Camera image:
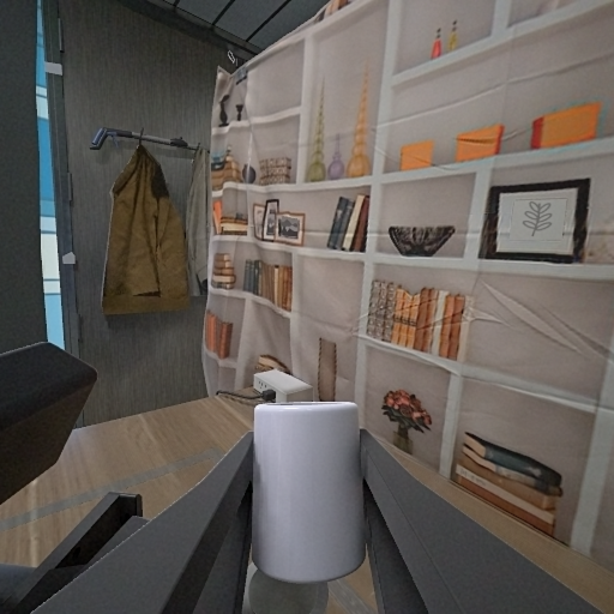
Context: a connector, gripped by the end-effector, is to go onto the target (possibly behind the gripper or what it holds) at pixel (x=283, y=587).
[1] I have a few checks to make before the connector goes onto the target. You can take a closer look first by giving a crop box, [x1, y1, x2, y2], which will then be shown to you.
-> [160, 314, 460, 614]
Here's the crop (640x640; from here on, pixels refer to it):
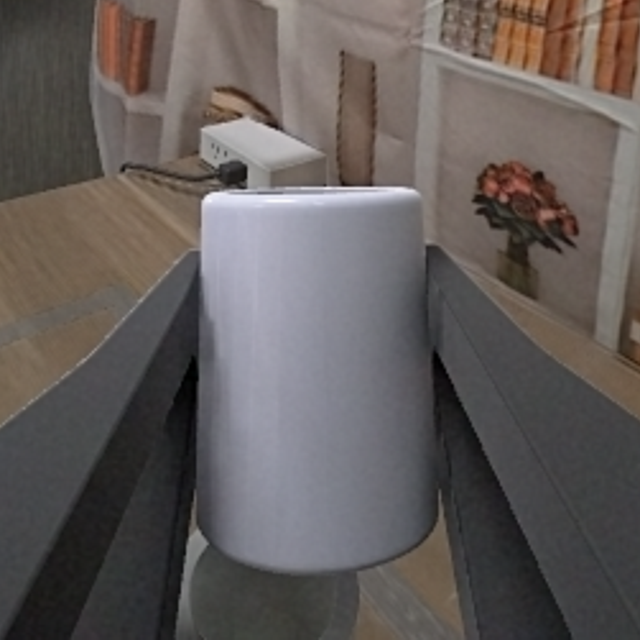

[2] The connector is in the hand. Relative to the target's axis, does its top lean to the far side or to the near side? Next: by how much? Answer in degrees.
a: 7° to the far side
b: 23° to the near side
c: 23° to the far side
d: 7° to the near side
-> c

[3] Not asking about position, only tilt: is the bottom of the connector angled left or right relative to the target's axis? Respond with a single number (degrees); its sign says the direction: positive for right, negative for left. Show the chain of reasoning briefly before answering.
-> Bottom at (317, 511)
30 mm back along its center line: (313, 277)
If it were straight, that would be at (327, 310)
The difference has a component of 12.8 px left
At about 7.15 px/mm, that's 12.8 / 7.15 = 1.8 mm
Its top leans asin(1.8 / 30) = 3° that way, so its bottom points right
Answer: 3

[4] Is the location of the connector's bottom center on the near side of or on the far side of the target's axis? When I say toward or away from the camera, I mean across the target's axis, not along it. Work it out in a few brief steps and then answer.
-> Bottom at (317, 511), target at (263, 584)
Gap along the axis ≈ 8.5 mm
Pushed straight on, it lands at (314, 565)
Its miss has a component of 21.3 px to the far side
Scale that way ≈ 7.12 px/mm
Offset = 21.3 / 7.12 = 3.0 mm
Answer: far side

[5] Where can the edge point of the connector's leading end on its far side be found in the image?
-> (318, 462)

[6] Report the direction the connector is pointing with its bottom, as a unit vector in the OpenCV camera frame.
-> [0.02, 0.97, -0.25]

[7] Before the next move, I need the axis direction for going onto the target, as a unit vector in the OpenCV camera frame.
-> [-0.04, 0.99, 0.15]
